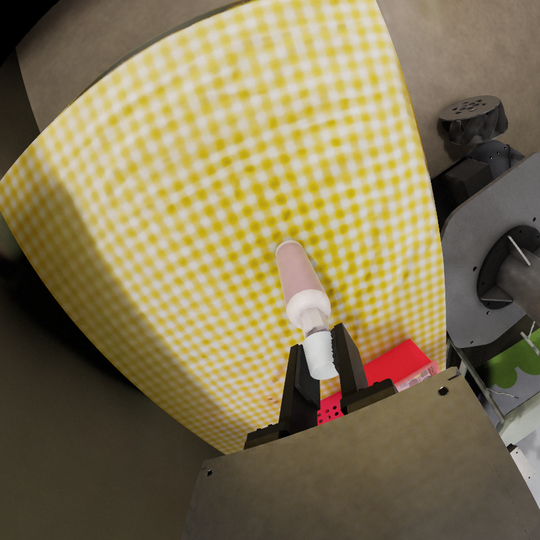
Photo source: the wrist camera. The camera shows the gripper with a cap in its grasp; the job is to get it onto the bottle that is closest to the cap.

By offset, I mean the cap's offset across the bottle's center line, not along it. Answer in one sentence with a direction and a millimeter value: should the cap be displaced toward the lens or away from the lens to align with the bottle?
It should be displaced 2.5 mm toward the lens.
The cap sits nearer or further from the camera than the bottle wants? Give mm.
Further, 2.5 mm.
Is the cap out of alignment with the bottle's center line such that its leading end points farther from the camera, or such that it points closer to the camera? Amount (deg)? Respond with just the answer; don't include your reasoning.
13 deg closer
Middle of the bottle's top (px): (318, 335)
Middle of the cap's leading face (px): (319, 341)
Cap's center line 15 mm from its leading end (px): (324, 358)
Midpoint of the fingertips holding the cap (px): (324, 349)
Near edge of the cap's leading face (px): (316, 332)
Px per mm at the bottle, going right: 1.3
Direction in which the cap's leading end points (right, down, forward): [-0.27, -0.74, 0.62]
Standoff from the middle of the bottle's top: 4.2 mm
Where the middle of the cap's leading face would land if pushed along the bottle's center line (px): (318, 337)
